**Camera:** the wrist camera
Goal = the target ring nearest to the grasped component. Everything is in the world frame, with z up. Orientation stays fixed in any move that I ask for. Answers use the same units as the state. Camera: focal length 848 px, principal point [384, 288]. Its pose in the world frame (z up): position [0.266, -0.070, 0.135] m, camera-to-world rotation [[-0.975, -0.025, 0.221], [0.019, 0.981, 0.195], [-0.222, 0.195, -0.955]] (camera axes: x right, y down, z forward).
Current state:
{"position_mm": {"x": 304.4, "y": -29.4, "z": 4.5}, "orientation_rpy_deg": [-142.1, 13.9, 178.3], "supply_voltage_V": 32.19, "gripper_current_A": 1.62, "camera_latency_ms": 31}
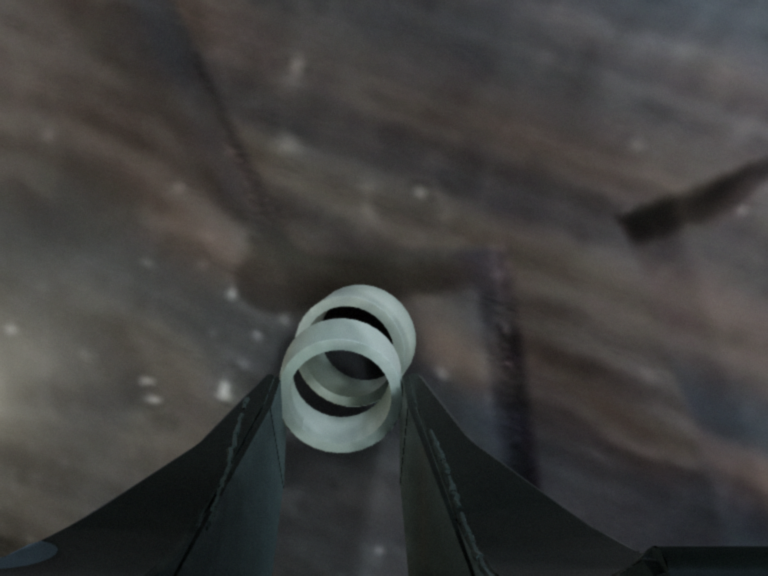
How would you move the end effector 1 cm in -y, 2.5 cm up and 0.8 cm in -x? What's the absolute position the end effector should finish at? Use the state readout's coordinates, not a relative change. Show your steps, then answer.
Now at {"x": 304.4, "y": -29.4, "z": 4.5}
Move by {"x": -8.0, "y": -10.0, "z": 25.0}
x: 304.4 - 8.0 = 296.4
y: -29.4 - 10.0 = -39.4
z: 4.5 + 25.0 = 29.5
Answer: {"x": 296.4, "y": -39.4, "z": 29.5}
